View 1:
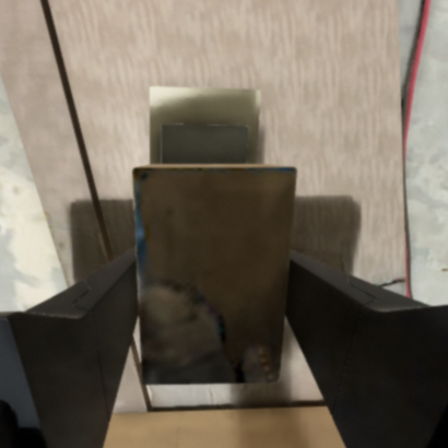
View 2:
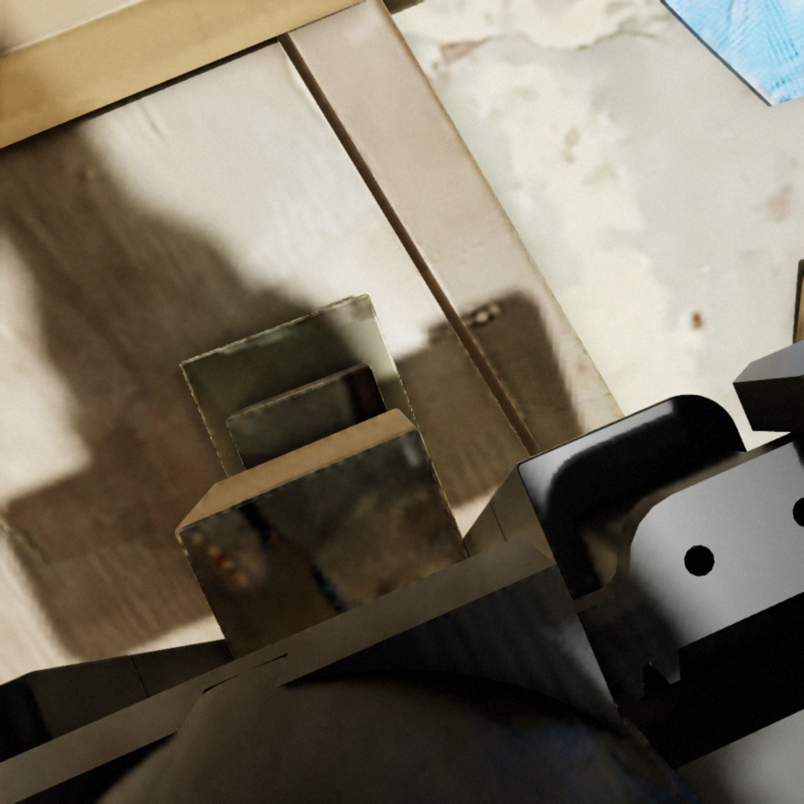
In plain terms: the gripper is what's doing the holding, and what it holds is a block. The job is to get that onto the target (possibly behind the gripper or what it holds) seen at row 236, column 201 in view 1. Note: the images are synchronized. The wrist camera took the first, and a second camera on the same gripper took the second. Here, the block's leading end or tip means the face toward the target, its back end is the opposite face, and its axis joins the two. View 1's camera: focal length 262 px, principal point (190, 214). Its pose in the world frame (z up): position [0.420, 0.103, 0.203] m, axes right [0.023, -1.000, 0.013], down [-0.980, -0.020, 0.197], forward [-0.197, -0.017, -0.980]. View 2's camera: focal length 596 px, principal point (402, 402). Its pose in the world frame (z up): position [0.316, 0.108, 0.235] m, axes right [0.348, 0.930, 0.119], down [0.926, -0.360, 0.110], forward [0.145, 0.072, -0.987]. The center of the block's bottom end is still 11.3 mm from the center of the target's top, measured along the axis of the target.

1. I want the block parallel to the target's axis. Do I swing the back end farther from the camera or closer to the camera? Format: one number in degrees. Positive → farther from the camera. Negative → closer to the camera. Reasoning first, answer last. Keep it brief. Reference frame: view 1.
Leading end at (205, 248)
30 mm back along its center line: (211, 276)
If it were straight, that would be at (210, 275)
The difference has a component of 1.2 px farther from the camera
At about 2.57 px/mm, that's 1.2 / 2.57 = 0.5 mm
Its back end leans asin(0.5 / 30) = 1° that way, so its leading end points closer to the camera
So: -1
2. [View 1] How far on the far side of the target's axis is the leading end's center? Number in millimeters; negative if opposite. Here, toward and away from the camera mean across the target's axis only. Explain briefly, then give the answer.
View 1: leading end at (205, 248), target at (201, 236)
View 2: leading end at (365, 580), target at (369, 571)
Let g be the gap along the axis, d the offset away from view 1's camera, and s the offset to the right in view 1
s ≈ 0.4 mm
In view 1 it looks 6.1 mm out along the axis: 0.28 g + 0.96 d - 0.01 s = 6.1
In view 2 it looks 2.0 mm out along the axis: 0.38 g - 0.84 d + 0.38 s = 2.0
Solving: g = 11.5 mm, d = 3.0 mm
So: +3.0
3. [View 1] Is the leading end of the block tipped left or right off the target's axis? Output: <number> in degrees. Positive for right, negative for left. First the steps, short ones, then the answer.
Leading end at (205, 248)
30 mm back along its center line: (211, 276)
If it were straight, that would be at (210, 275)
The difference has a component of 0.2 px right
At about 2.76 px/mm, that's 0.2 / 2.76 = 0.1 mm
Its back end leans asin(0.1 / 30) = 0° that way
So: 0
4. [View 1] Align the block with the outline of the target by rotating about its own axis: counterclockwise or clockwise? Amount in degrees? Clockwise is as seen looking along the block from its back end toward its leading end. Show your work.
Across its leading end, its midline runs from (151, 248) to (258, 248)
Matched to the target, that would run from (151, 247) to (258, 249)
So it's rolled about 1° counterclockwise
So: Clockwise, 1°
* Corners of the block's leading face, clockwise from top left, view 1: (148, 164), (263, 163), (254, 321), (153, 323)
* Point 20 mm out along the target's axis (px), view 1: (204, 248)
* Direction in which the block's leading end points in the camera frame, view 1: [-0.02, -0.21, 0.98]
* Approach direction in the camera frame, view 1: [-0.01, -0.20, 0.98]
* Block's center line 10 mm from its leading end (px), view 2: (367, 596)
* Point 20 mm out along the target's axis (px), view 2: (375, 603)
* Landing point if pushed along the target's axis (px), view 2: (362, 564)
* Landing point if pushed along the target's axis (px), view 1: (203, 241)
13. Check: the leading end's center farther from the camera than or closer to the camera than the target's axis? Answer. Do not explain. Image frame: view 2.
Closer
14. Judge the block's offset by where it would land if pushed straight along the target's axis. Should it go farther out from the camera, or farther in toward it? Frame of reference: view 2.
Farther out from the camera, 2.5 mm.
